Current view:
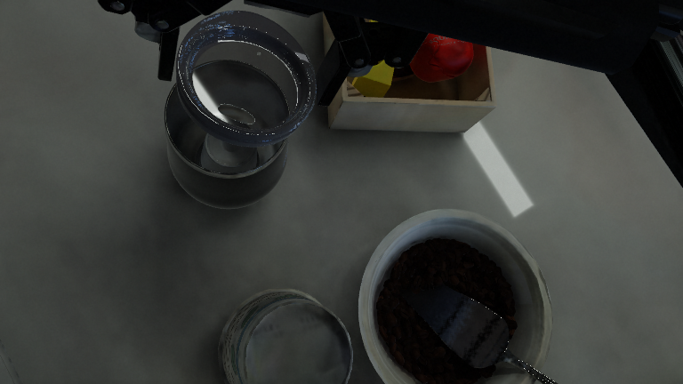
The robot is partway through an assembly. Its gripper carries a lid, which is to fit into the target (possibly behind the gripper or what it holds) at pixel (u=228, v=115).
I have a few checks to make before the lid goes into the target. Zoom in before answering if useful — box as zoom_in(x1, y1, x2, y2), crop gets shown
zoom_in(130, 0, 360, 230)
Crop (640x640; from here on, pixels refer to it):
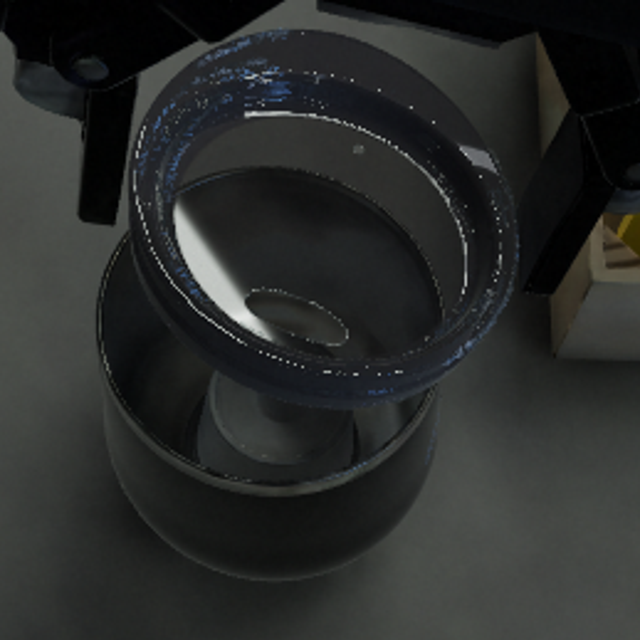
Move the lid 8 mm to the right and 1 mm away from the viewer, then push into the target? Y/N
No. That move goes the wrong way. Swing the lid's upper end 10° to the left and 12° toward the viewer, pivoting on its bottom. Shift the lid 8 mm to the left and 1 mm away from the viewer. Then slide it straight in.
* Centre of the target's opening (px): (275, 322)
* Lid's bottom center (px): (318, 254)
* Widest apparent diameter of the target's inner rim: 340 px
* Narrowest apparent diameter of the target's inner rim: 306 px
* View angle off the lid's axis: 38°
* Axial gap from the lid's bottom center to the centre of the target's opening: 41 mm
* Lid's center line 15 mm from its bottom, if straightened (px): (320, 222)
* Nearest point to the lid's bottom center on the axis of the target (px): (276, 245)
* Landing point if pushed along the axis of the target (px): (312, 329)
